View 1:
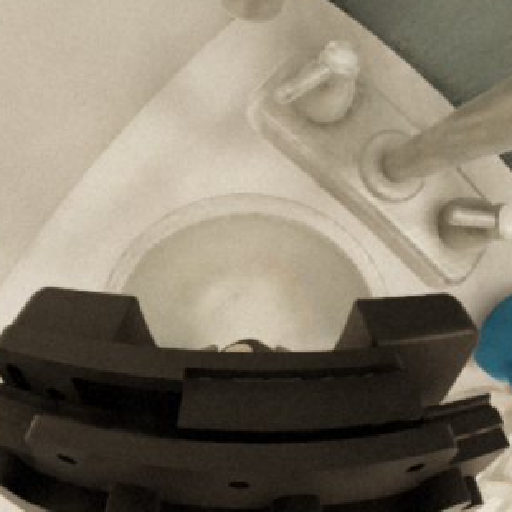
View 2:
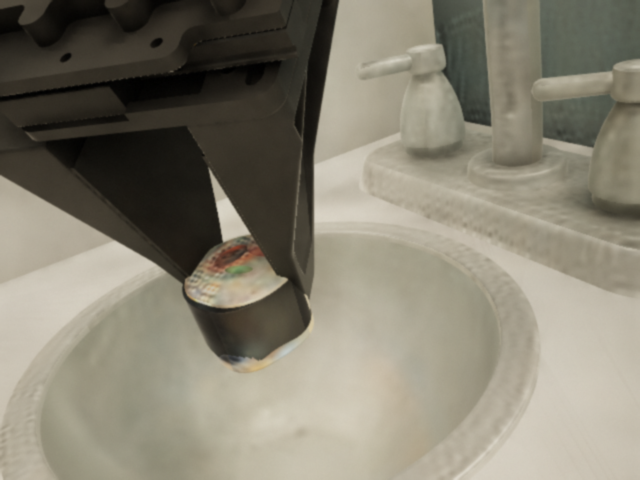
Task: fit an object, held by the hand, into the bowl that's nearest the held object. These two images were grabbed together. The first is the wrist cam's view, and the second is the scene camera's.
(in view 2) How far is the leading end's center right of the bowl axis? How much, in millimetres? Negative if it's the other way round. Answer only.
-1.7
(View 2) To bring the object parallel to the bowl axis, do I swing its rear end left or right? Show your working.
Leading end at (261, 334)
20 mm back along its center line: (242, 282)
If it were straight, that would be at (246, 276)
The difference has a component of 5.3 px left
At about 3.55 px/mm, that's 5.3 / 3.55 = 1.5 mm
Its rear end leans asin(1.5 / 20) = 4° that way, so its leading end points right
Final answer: Right
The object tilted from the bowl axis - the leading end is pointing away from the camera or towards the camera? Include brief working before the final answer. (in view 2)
If it were straight, the object would be seen about 57° from end-on
It's seen about 51° from end-on
Its rear end leans 57 - 51 = 6° towards the camera, so its leading end points away from the camera
Final answer: Away
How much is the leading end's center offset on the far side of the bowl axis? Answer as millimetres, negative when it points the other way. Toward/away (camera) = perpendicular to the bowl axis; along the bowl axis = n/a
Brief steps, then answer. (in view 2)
View 2: leading end at (261, 334), bowl at (267, 333)
View 1: leading end at (249, 365), bowl at (245, 350)
Let g be the gap along the axis, d the offset away from view 2's camera, and s the offset to the right in view 2
s ≈ -1.7 mm
In view 2 it looks 0.3 mm out along the axis: 0.84 g + 0.55 d = 0.3
In view 1 it looks 8.0 mm out along the axis: 0.34 g - 0.83 d - 0.44 s = 8.0
Solving: g = 4.8 mm, d = -6.8 mm
Final answer: -6.8
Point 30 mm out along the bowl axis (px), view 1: (245, 373)
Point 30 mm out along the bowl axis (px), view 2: (245, 249)
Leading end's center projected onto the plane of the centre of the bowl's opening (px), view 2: (265, 347)
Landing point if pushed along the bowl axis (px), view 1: (248, 362)
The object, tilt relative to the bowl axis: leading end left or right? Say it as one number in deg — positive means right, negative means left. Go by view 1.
1
